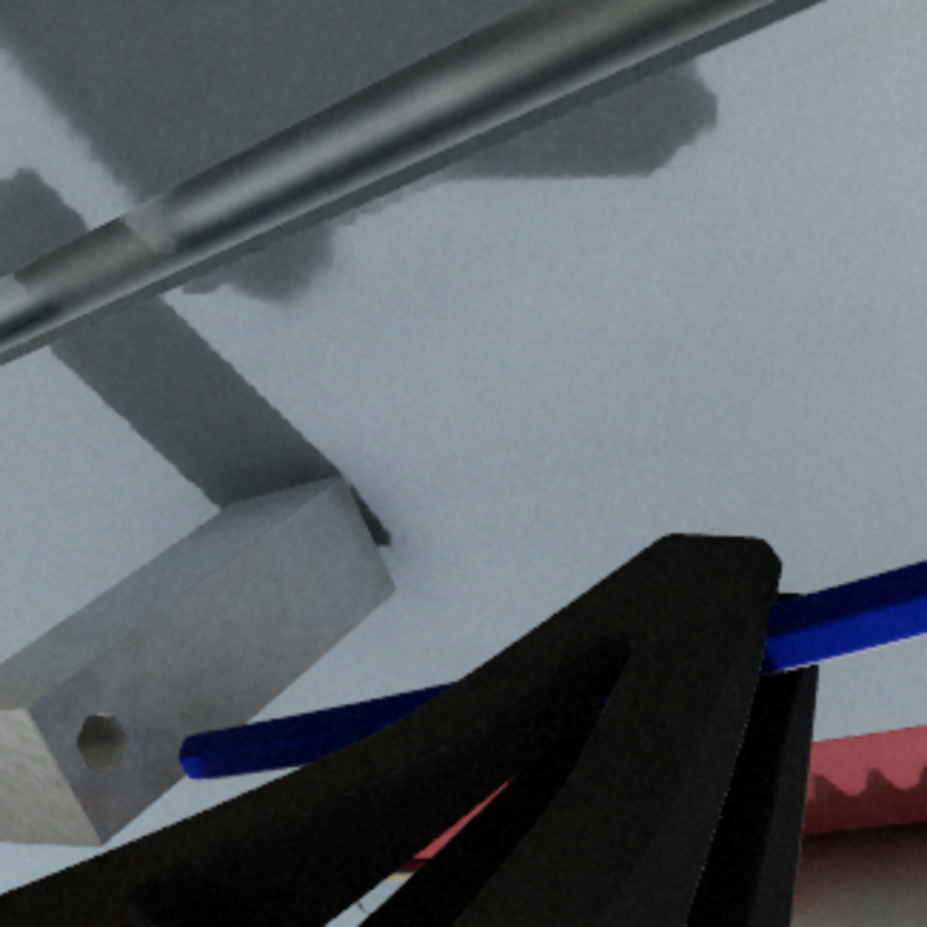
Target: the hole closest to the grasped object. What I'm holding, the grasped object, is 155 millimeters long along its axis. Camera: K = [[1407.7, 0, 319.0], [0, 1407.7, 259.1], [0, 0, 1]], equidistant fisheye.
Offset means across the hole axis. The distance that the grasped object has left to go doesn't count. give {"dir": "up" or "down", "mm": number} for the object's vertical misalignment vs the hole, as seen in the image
{"dir": "down", "mm": 2.7}
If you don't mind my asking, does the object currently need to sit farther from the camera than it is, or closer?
closer
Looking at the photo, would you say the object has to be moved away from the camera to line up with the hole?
No
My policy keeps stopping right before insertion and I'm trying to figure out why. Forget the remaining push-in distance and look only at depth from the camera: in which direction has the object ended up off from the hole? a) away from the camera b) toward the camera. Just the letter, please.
a
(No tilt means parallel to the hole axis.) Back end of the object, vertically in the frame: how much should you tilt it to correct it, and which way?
3.8°, down
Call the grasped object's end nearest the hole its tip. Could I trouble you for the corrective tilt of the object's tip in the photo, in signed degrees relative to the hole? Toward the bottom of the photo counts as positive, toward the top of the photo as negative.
-3.8°
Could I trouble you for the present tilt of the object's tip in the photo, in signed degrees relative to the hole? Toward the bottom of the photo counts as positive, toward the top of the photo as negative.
+3.8°
